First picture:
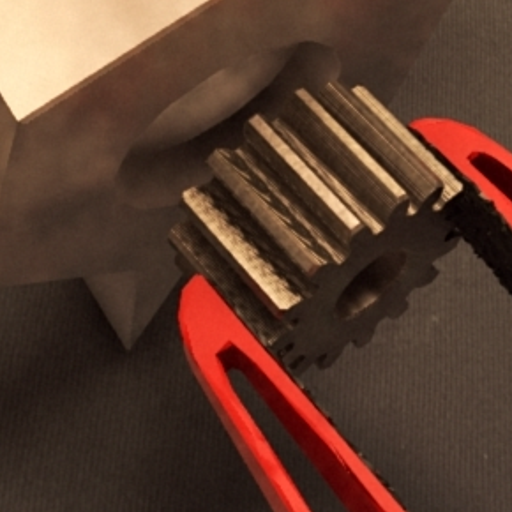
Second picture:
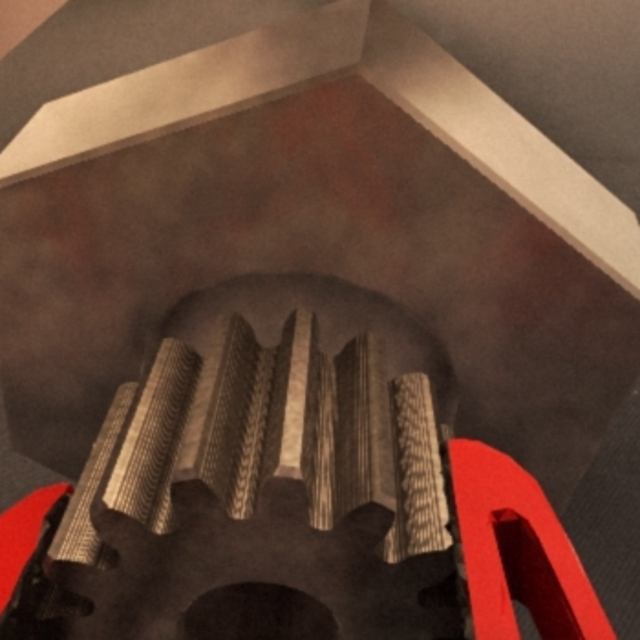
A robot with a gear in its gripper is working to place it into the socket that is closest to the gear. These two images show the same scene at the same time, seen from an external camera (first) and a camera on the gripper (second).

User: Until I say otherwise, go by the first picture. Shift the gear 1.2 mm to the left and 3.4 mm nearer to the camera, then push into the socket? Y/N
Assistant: No. That move goes the wrong way. Tilt the gear's tail end 7.9° to the left and 7.1° further from the camera, pivoting on its leading end. Move the gear 1.2 mm to the left and 3.4 mm further from the camera. Then slide it straight in.
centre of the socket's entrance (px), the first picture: [230, 128]
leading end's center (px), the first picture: [272, 177]
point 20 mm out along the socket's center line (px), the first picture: [294, 222]
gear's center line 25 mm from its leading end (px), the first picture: [370, 282]
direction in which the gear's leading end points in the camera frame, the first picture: [-0.65, -0.65, 0.39]
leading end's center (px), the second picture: [281, 451]
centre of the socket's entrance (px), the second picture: [298, 394]
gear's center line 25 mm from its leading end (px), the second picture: [260, 635]
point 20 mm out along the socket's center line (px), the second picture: [275, 521]
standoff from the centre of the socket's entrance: 12.7 mm
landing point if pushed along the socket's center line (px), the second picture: [295, 376]
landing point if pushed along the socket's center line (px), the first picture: [232, 118]

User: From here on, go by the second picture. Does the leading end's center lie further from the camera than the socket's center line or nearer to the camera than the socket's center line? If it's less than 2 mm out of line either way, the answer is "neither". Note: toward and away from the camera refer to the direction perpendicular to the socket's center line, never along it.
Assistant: nearer
